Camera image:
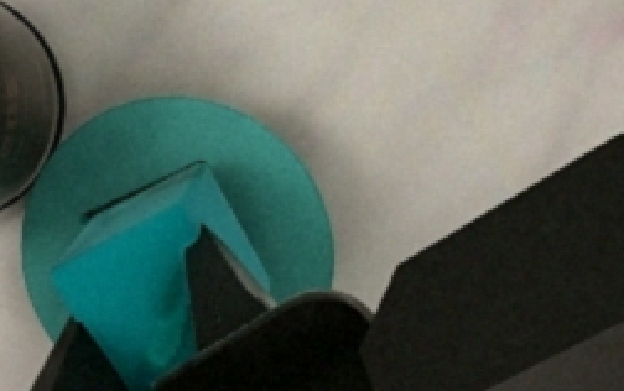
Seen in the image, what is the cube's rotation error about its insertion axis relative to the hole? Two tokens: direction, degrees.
anticlockwise 3.0
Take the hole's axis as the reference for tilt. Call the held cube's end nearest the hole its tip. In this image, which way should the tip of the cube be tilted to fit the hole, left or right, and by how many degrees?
Left, 6.6 degrees
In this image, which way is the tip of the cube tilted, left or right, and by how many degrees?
Right, 6.6 degrees
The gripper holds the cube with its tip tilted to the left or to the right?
The tip is tilted to the right.
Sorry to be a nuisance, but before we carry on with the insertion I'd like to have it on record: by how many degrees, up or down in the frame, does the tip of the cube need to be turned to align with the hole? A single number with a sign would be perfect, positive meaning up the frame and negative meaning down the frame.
-8.1°
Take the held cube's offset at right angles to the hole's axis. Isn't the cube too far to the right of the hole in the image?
Yes
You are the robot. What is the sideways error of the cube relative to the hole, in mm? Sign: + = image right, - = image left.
+3.4 mm
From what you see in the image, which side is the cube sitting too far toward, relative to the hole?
The right
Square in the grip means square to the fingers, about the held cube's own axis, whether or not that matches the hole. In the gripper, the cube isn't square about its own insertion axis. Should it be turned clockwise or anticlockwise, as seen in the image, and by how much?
anticlockwise, 8.7°
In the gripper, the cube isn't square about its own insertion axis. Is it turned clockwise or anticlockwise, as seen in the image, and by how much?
clockwise, 8.7°
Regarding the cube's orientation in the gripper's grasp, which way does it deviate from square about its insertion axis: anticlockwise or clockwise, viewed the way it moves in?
Clockwise
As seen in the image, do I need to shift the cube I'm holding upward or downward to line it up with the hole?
downward
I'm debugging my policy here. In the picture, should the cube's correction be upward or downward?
Downward
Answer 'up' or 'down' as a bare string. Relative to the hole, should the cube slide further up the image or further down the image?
down
